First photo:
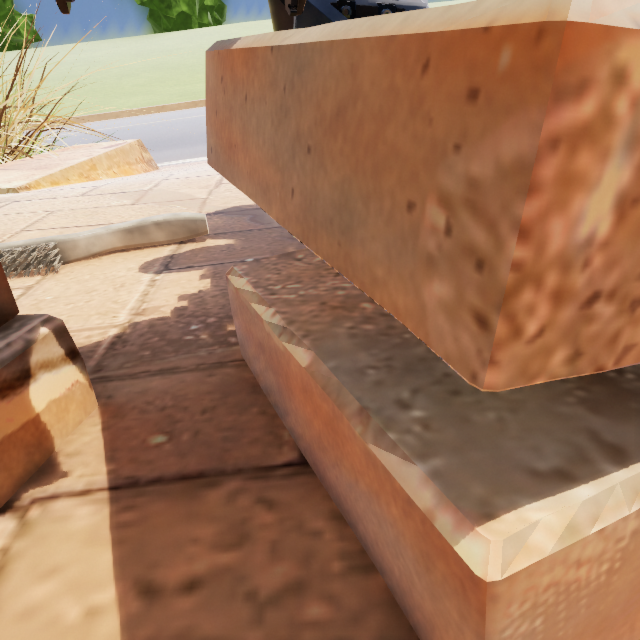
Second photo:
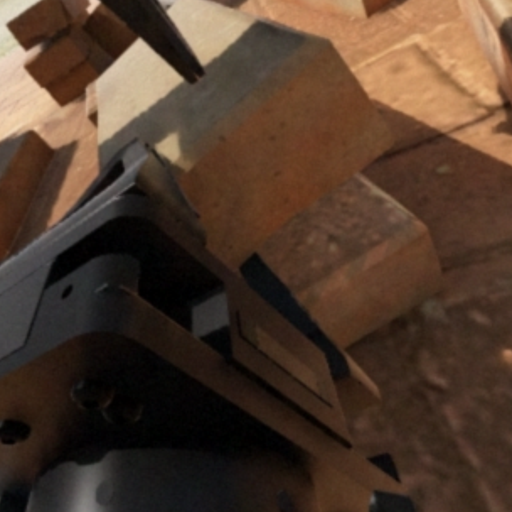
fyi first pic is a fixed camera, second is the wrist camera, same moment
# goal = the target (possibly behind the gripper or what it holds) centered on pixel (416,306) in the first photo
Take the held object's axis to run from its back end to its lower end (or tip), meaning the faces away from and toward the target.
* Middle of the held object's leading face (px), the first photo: [412, 214]
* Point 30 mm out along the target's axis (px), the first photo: [413, 224]
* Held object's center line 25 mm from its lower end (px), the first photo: [423, 135]
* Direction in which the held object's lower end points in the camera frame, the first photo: [-0.06, 0.91, 0.42]
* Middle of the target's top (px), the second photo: [238, 169]
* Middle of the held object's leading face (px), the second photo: [214, 130]
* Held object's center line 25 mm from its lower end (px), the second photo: [187, 100]
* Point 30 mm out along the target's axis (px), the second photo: [217, 135]
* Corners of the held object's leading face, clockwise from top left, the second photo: [138, 125], [227, 41], [400, 141], [188, 311]
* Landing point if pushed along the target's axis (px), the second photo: [239, 168]
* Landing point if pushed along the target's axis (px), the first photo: [415, 307]
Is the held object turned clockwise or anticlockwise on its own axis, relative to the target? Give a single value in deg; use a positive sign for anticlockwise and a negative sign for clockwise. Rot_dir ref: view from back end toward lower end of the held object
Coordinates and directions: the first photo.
-0.8
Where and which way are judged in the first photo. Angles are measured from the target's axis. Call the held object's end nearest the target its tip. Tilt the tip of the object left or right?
Right
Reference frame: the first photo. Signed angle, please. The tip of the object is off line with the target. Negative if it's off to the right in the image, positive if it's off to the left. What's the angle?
9.9°
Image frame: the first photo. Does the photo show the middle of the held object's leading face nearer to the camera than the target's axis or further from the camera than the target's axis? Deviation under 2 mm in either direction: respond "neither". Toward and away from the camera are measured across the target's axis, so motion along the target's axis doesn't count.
neither
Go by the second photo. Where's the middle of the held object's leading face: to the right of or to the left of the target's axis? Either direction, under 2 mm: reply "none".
none
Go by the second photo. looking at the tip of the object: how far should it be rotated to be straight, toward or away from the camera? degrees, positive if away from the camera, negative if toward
+3.5°
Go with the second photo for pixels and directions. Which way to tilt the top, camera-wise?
Toward the camera.
